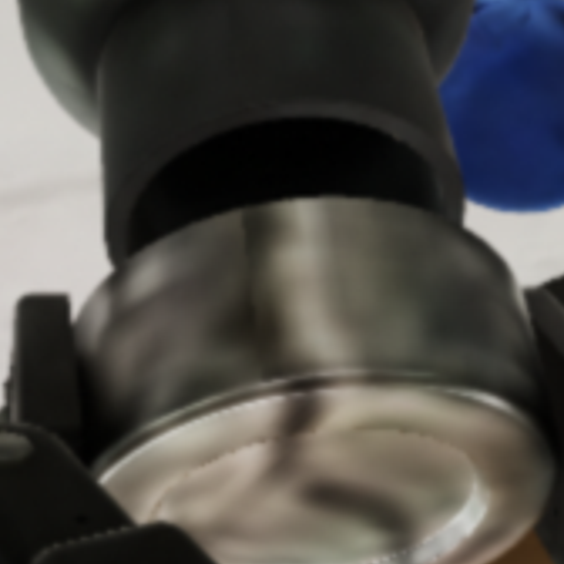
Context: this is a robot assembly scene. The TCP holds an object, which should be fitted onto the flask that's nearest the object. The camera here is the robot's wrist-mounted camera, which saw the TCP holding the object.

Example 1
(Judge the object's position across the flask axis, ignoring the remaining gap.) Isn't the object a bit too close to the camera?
Yes
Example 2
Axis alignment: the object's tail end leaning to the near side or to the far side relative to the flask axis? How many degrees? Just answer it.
1 deg to the near side
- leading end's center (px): (296, 350)
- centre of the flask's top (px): (287, 232)
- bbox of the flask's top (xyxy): [103, 101, 467, 339]
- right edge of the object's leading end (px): (523, 315)
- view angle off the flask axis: 51 deg
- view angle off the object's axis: 55 deg
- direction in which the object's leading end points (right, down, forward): [-0.01, -0.78, 0.62]
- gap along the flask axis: 20 mm
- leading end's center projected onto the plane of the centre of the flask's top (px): (277, 222)
